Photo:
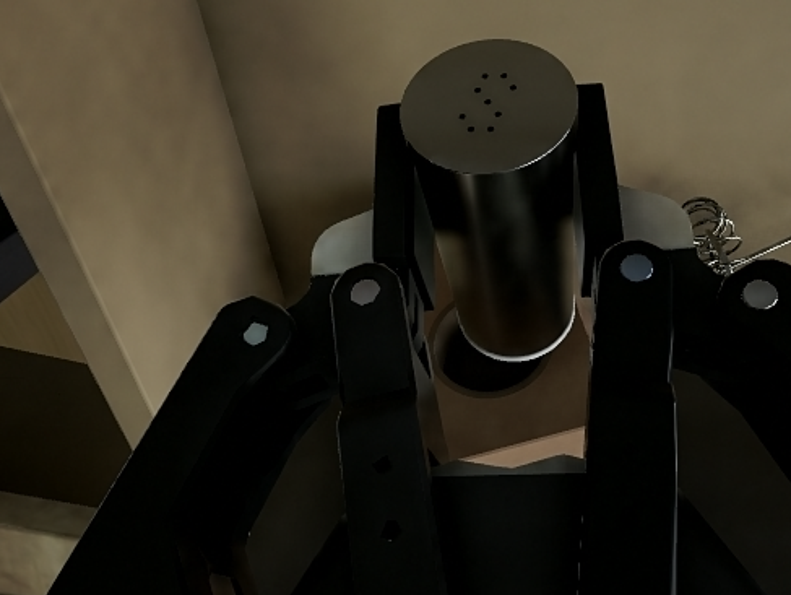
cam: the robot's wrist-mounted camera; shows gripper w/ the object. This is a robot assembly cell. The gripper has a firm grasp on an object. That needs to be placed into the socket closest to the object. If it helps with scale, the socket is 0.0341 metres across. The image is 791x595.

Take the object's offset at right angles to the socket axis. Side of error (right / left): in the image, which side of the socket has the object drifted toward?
Right
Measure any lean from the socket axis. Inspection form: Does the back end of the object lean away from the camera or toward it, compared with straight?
The back end leans 6° toward the camera.
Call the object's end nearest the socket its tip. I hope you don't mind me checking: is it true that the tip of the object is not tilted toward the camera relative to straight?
Yes
